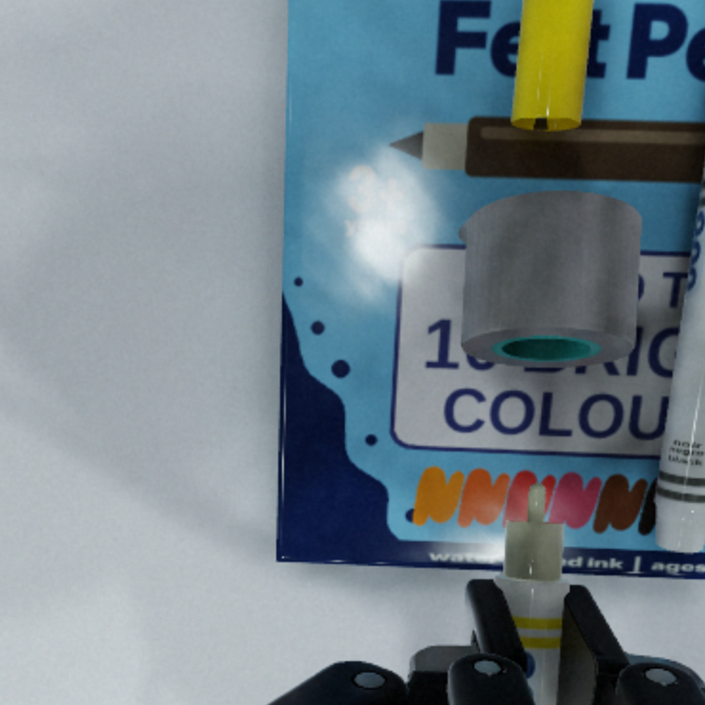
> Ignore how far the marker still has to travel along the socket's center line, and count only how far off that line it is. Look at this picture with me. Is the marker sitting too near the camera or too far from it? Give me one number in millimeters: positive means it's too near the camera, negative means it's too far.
+3.3 mm

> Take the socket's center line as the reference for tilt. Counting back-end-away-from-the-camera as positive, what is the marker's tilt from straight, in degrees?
4.1 degrees

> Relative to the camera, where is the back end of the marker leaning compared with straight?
Away from the camera

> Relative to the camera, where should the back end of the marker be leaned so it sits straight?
Toward the camera
